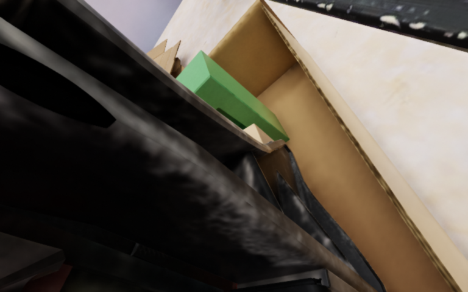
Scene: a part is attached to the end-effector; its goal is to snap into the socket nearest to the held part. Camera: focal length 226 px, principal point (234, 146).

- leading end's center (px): (243, 145)
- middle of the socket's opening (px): (219, 138)
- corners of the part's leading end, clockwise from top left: (208, 149), (254, 122), (275, 141), (236, 163)
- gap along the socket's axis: 16 mm
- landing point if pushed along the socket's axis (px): (236, 127)
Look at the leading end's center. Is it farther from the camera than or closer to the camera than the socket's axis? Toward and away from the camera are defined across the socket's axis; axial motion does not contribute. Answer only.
closer
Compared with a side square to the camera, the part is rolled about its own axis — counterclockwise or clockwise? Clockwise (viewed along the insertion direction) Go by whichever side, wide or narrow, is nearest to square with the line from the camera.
counterclockwise
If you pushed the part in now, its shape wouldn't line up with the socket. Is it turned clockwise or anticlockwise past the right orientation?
It's turned clockwise past it.
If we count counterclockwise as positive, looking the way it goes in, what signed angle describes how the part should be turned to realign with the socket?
7.4°
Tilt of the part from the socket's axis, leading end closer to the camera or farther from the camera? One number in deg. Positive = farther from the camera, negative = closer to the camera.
-12.6
